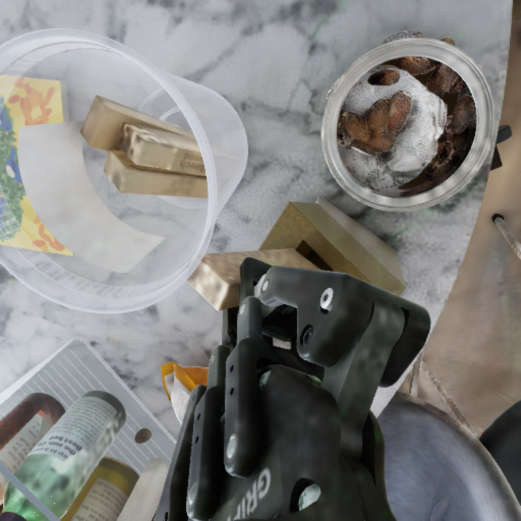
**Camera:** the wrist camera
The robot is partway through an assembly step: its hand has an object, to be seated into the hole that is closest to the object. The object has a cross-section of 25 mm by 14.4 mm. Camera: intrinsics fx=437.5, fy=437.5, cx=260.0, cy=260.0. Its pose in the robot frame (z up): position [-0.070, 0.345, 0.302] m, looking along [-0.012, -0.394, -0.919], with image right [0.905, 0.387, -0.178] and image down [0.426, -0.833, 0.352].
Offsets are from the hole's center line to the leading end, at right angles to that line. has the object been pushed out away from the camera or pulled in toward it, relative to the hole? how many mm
pushed out away from the camera, 2.3 mm

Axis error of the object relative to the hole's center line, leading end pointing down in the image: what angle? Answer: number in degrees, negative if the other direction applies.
0.0

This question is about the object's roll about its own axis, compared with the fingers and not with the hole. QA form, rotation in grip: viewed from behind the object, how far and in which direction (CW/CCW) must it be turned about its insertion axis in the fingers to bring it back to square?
8.5° CW

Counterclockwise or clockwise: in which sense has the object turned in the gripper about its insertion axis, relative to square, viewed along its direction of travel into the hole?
Counterclockwise

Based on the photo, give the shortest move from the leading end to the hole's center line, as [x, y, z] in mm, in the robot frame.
[0.5, 2.8, 0.3]

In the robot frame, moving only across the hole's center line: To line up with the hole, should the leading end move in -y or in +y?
+y

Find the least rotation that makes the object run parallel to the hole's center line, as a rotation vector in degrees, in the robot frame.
[0, 0, 0]

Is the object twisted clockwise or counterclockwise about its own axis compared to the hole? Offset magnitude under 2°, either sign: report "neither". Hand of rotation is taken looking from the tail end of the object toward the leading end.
counterclockwise

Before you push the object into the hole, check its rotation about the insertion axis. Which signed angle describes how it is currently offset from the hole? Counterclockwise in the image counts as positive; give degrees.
+9.9°

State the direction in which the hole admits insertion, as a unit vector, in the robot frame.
[0.56, 0.00, -0.83]

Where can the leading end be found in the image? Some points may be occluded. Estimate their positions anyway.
(302, 270)

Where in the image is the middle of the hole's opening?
(310, 266)

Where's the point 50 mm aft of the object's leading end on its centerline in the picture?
(242, 277)

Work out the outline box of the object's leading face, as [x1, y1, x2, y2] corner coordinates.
[282, 247, 324, 292]

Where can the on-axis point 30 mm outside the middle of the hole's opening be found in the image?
(277, 269)

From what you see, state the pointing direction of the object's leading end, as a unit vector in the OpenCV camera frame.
[0.65, -0.06, 0.76]

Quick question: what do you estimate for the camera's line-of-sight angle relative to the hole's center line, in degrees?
34.4°

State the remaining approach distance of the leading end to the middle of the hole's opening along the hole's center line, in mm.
4.7 mm

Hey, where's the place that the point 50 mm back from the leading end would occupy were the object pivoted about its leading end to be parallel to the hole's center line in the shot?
(242, 277)

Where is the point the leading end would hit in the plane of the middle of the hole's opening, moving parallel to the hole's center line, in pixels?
(307, 269)
